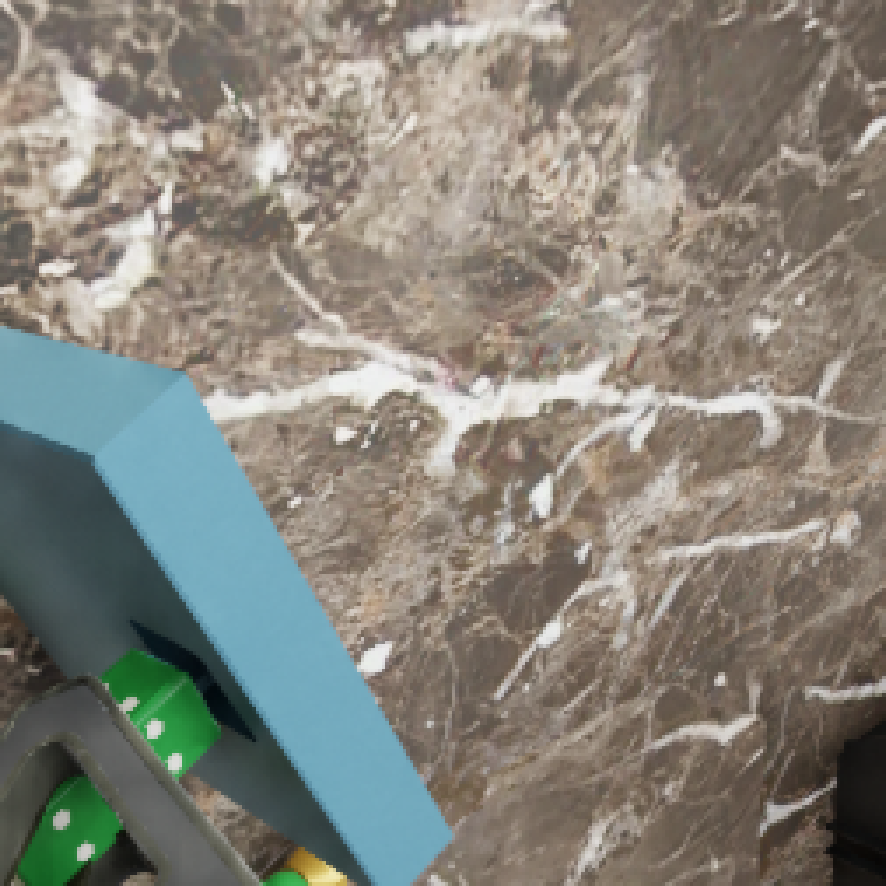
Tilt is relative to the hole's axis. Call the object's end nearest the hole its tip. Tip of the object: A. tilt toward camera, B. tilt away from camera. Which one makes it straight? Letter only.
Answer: A
